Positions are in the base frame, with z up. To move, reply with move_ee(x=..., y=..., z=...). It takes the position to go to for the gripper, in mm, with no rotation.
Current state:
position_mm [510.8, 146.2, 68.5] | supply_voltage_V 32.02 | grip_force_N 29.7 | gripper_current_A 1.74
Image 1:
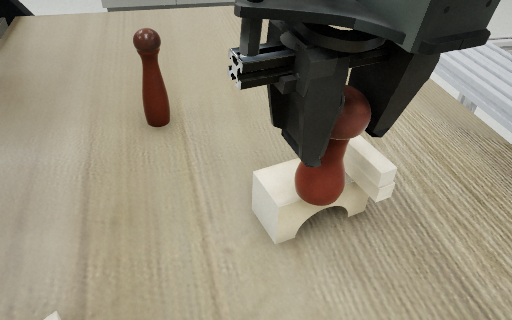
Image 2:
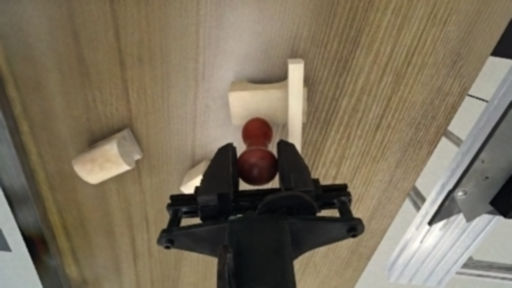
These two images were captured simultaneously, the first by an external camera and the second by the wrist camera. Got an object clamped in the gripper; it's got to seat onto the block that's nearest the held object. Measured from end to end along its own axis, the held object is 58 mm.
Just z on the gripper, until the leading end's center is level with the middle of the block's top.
move_ee(x=510.8, y=146.2, z=63.9)

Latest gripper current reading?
1.74 A

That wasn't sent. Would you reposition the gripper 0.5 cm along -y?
move_ee(x=510.8, y=141.2, z=68.5)
